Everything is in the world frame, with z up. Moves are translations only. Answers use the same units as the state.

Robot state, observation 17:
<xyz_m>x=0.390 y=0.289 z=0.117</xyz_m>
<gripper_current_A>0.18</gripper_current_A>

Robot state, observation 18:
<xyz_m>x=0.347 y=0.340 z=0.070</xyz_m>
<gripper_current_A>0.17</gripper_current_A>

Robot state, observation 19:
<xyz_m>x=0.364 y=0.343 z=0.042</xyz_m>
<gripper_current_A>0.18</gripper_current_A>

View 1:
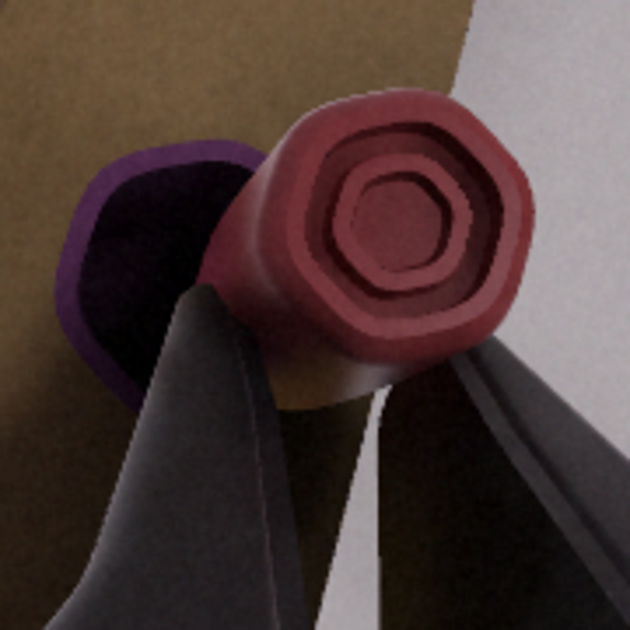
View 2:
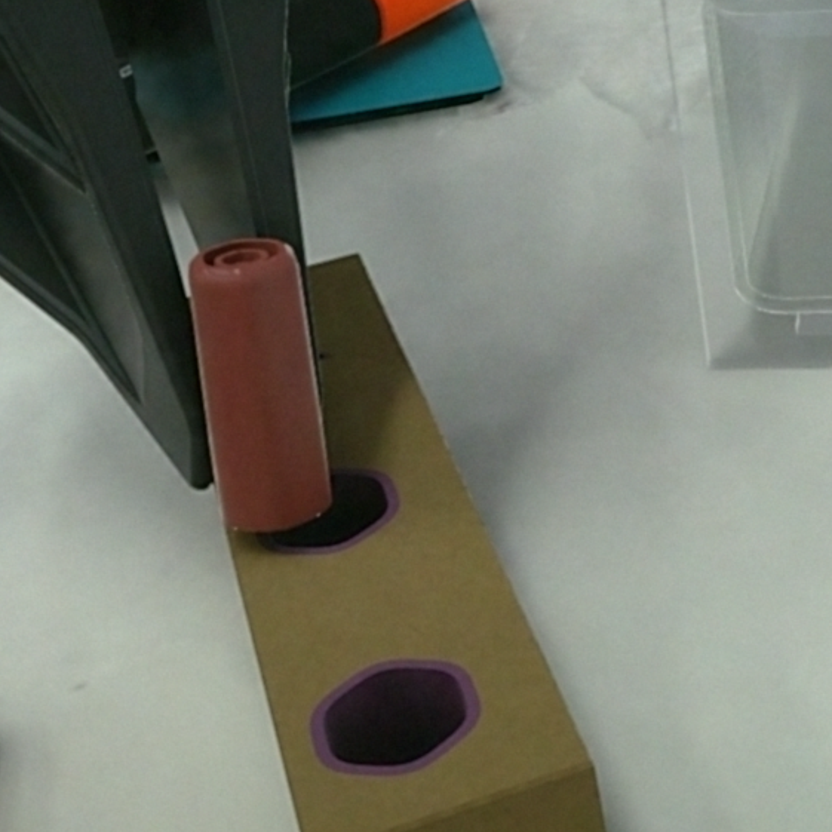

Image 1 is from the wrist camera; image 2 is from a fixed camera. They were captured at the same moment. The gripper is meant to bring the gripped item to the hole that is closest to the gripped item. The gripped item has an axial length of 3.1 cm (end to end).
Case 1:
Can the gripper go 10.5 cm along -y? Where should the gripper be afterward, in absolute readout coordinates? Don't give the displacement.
x=0.364 y=0.238 z=0.042
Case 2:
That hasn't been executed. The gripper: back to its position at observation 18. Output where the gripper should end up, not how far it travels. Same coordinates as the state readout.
x=0.347 y=0.340 z=0.070
